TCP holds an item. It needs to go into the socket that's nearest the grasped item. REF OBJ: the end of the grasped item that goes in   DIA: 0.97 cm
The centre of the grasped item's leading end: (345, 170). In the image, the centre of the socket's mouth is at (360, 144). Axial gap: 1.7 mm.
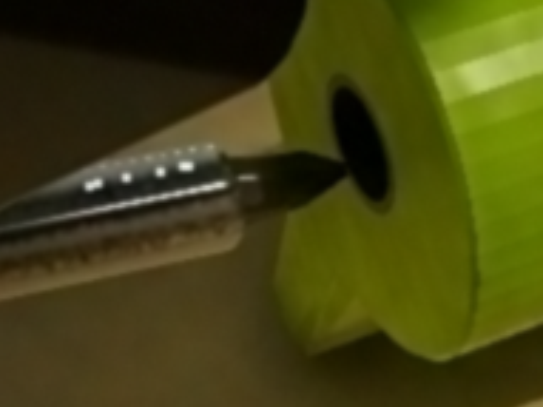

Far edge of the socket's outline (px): (340, 150)
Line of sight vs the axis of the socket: 70 degrees
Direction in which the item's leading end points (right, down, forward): [0.80, -0.23, 0.56]
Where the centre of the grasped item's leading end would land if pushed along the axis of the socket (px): (362, 164)
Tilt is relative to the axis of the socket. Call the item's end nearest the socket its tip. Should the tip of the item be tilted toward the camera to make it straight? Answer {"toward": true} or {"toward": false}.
{"toward": true}
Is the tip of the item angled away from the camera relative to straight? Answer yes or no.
yes
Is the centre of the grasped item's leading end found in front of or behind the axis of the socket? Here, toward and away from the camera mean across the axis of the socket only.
Behind
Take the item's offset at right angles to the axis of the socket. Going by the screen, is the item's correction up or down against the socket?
The correction is up on the screen.
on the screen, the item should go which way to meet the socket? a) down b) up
b
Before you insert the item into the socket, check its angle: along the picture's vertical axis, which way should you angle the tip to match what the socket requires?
Up
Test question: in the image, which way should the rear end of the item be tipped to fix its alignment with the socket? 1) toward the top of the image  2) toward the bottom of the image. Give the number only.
2
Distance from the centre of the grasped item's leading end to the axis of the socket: 2.2 mm
